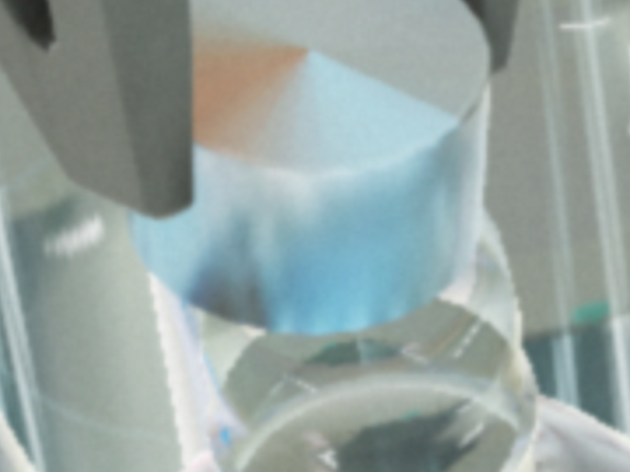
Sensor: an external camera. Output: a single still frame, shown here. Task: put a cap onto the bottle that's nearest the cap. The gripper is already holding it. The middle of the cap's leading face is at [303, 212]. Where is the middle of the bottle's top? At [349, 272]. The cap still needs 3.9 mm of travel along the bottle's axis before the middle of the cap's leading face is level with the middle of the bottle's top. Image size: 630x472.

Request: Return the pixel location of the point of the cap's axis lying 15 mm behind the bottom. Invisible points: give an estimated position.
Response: [309, 68]

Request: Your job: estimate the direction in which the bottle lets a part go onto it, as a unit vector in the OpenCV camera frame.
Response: [0.13, 0.68, 0.72]

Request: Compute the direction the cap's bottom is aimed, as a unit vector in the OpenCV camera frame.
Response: [-0.02, 0.73, 0.69]

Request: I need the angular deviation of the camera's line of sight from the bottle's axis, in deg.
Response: 44°

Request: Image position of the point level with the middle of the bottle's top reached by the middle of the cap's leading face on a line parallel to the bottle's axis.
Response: [308, 247]

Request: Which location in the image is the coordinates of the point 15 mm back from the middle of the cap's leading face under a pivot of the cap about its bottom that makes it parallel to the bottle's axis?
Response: [281, 77]

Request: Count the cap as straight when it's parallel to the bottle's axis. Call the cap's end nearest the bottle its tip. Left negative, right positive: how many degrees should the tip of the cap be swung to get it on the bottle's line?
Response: 9°

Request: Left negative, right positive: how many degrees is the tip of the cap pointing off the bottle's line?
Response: -9°

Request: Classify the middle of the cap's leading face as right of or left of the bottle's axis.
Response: Left

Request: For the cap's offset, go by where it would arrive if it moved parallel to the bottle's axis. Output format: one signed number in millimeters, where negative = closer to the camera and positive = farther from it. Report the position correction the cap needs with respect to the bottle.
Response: -3.4

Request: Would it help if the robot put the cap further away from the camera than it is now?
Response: No

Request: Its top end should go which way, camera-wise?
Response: Toward the camera.

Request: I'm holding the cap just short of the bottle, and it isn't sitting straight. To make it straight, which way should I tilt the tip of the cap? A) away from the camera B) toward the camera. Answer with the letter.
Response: A
